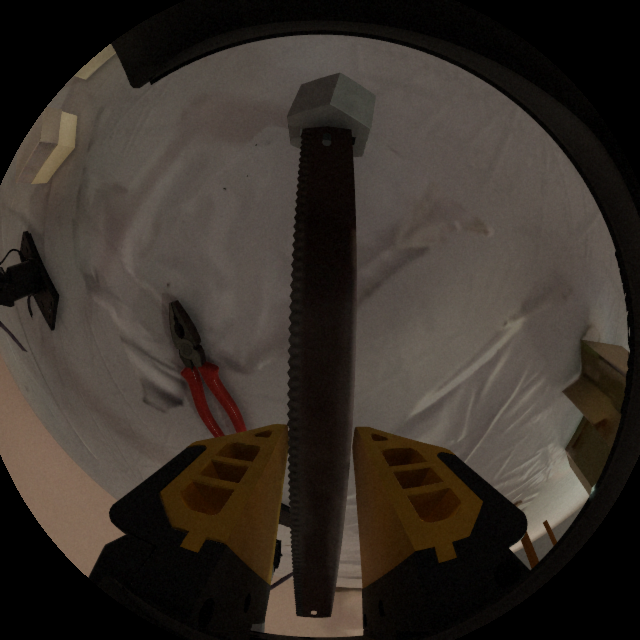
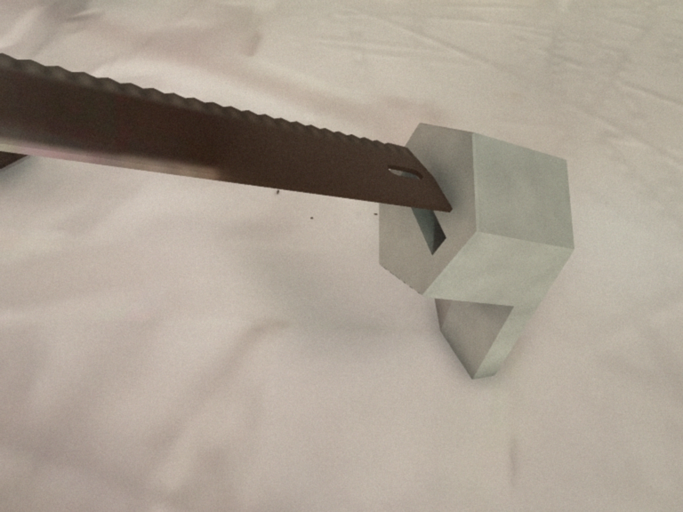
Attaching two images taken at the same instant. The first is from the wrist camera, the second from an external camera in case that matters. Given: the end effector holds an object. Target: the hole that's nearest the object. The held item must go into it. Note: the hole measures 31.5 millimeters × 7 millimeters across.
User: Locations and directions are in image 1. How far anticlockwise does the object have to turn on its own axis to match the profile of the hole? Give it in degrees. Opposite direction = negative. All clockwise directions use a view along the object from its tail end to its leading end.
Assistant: -3
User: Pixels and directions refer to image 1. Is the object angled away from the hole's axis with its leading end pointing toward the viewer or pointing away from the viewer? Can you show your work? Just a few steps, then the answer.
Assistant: If it were straight, the object would be seen about 45° from end-on
It's seen about 40° from end-on
Its tail end leans 45 - 40 = 5° toward the viewer, so its leading end points away from the viewer
So: Away
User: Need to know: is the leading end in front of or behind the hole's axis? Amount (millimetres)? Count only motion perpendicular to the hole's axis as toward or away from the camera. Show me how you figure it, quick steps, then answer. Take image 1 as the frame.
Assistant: Image 1: leading end at [327, 127], hole at [327, 136]
Image 2: leading end at [432, 179], hole at [420, 206]
Let g be the gap along the axis, d the offset away from image 1's camera, and s the offset to the right in image 1
s ≈ -1.5 mm
In image 1 it looks -5.2 mm out along the axis: 0.73 g + 0.69 d = -5.2
In image 2 it looks -7.7 mm across the axis (down is positive): 0.71 d + 0.7 s = -7.7
Solving: g = 1.7 mm, d = -9.4 mm
So: 9.4 mm in front
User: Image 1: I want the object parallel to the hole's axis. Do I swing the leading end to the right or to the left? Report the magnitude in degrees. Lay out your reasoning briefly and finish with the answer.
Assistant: Leading end at [327, 127]
50 mm back along its center line: [325, 199]
If it were straight, that would be at [307, 201]
The difference has a component of 17.2 px to the right
At about 2.28 px/mm, that's 17.2 / 2.28 = 7.5 mm
Its tail end leans asin(7.5 / 50) = 9° that way, so its leading end points to the left
So: 9° right
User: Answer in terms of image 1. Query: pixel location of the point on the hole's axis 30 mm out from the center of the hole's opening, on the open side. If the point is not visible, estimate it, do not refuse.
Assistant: [317, 175]
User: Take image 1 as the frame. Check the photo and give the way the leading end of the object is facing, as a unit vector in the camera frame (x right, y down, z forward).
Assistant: [0.03, -1.00, 0.07]
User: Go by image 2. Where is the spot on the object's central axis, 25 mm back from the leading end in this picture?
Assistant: [360, 165]
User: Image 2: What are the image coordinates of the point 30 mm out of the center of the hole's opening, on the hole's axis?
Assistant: [325, 187]
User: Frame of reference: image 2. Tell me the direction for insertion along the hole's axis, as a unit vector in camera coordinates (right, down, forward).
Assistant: [0.88, 0.12, 0.45]
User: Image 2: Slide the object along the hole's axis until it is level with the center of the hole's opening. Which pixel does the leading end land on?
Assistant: [437, 180]
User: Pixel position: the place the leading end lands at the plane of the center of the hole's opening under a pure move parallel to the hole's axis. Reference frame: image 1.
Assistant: [327, 125]
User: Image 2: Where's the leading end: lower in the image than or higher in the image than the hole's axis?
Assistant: Higher
